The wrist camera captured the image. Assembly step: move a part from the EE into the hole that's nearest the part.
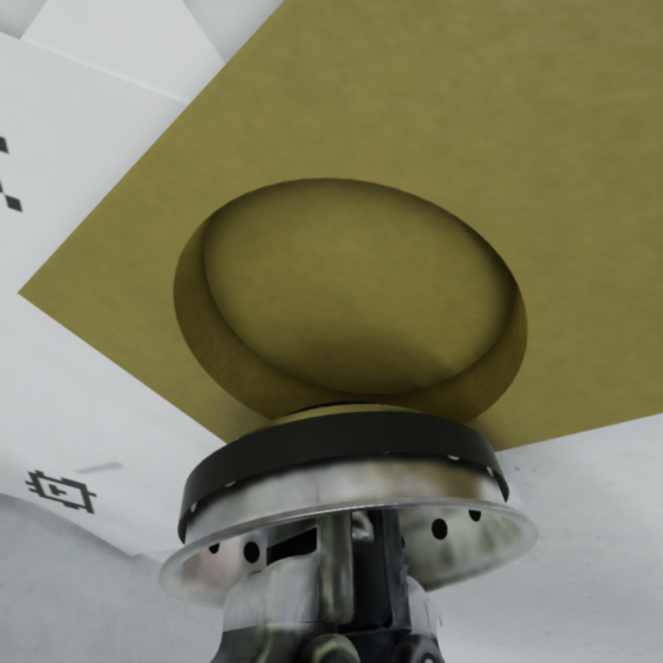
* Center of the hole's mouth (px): [340, 344]
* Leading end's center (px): [336, 443]
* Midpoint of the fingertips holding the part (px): [335, 462]
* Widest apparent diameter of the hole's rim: 359 px
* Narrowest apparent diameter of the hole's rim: 259 px
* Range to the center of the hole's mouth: 10.6 cm
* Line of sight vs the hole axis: 45.7 degrees
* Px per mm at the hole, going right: 4.3
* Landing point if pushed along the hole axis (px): [341, 420]
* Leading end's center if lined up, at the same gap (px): [335, 368]
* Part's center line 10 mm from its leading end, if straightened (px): [329, 477]
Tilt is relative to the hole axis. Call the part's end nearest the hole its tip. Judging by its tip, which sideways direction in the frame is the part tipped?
Left
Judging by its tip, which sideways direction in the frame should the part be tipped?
Right
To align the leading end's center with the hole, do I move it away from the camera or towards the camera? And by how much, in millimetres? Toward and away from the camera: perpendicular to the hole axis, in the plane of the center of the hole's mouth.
29.7 mm towards
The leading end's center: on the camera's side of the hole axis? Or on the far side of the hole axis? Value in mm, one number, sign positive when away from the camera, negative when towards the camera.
29.7
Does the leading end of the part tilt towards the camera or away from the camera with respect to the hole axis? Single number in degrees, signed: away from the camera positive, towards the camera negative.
-4.0
